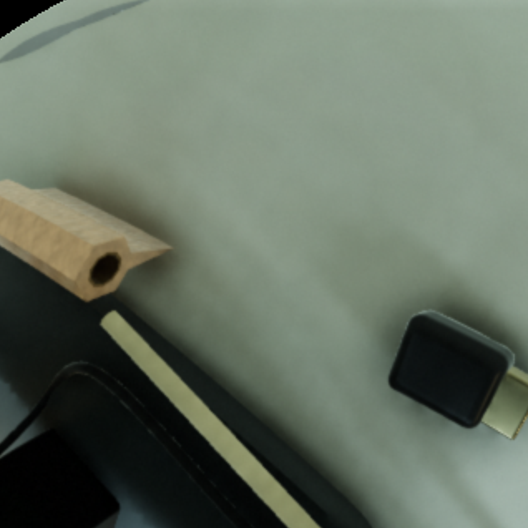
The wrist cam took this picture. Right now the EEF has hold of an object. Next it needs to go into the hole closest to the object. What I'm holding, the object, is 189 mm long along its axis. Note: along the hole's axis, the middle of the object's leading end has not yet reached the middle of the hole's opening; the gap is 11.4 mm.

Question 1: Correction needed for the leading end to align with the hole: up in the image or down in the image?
up
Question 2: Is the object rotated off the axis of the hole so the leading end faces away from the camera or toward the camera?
toward
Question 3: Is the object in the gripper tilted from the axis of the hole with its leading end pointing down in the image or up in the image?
up
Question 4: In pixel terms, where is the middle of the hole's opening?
[105, 269]
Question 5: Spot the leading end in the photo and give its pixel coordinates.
[108, 318]
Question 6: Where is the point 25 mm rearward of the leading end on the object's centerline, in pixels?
[178, 392]
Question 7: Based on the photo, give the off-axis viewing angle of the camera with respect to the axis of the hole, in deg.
46
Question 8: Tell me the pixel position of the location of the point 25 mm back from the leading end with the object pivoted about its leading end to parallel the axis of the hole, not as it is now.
[184, 372]
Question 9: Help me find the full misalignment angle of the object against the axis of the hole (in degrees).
14
